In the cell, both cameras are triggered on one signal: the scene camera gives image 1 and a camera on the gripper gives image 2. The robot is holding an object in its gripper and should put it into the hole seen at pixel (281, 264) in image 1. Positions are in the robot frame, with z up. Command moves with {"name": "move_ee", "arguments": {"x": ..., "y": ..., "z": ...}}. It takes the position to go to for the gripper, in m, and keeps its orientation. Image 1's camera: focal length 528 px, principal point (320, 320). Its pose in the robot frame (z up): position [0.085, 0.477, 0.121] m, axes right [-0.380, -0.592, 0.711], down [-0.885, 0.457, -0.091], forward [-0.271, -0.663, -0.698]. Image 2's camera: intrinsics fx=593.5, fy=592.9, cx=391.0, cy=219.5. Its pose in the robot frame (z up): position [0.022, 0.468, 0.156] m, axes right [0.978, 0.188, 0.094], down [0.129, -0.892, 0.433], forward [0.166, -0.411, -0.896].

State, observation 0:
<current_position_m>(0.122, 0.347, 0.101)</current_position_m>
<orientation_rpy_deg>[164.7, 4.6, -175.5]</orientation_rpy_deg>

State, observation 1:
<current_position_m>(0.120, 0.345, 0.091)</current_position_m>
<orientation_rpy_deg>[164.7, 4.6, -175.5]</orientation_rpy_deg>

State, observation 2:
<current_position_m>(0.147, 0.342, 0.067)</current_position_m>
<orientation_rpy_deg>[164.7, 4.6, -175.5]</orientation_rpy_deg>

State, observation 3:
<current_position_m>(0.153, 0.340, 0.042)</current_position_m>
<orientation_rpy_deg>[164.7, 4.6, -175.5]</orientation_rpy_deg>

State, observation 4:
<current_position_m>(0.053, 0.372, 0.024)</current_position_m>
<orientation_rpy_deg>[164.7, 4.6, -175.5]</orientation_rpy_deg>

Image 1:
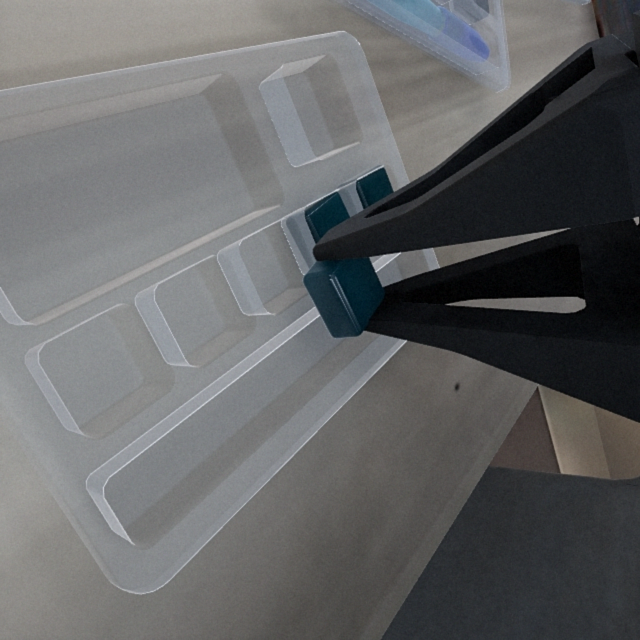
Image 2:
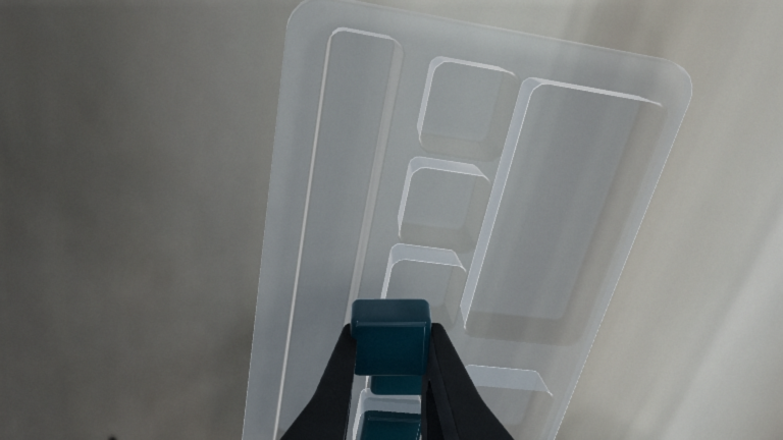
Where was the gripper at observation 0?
(0.122, 0.347, 0.101)

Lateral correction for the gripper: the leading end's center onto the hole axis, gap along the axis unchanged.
{"name": "move_ee", "arguments": {"x": 0.064, "y": 0.374, "z": 0.024}}
